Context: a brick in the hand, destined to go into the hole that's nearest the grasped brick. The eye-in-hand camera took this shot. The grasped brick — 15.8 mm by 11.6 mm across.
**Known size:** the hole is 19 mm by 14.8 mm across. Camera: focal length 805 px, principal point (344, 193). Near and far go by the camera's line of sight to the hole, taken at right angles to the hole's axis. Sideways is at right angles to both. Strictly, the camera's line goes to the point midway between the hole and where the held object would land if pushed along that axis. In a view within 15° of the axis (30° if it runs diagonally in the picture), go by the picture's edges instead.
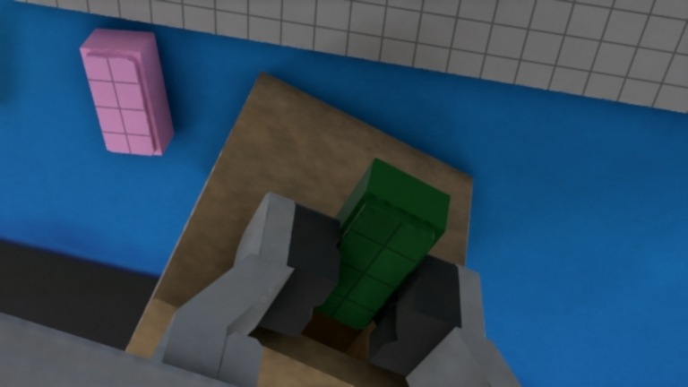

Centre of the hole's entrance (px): (334, 317)
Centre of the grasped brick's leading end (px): (333, 299)
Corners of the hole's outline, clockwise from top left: (300, 271), (381, 308), (370, 365), (283, 326)
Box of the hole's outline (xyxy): [283, 271, 381, 365]
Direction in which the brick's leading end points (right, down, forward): [-0.43, 0.65, 0.63]
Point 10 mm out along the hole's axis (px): (356, 289)
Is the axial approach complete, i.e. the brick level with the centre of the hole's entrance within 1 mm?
No
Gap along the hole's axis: 0.30 cm
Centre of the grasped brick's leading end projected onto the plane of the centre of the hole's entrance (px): (326, 307)
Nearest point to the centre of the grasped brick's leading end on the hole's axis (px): (341, 309)
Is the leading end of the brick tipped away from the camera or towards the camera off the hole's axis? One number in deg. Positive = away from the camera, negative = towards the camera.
-2
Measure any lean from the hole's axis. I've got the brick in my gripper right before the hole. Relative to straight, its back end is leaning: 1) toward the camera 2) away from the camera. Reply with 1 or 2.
2
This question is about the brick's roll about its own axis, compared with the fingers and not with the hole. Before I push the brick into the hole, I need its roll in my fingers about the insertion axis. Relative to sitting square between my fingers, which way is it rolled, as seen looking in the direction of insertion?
Clockwise
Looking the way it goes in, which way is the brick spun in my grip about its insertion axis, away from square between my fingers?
Clockwise
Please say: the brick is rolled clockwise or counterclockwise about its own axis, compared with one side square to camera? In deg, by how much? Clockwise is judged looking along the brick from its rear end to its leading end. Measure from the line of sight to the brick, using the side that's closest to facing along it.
Counterclockwise, 16°
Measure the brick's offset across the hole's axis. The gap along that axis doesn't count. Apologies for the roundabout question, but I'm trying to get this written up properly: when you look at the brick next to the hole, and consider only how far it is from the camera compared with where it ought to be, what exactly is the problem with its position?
It's too far from the camera
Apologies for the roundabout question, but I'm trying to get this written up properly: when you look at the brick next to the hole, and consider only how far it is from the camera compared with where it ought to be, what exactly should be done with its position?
Move it closer to the camera
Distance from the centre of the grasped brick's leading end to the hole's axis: 0.25 cm
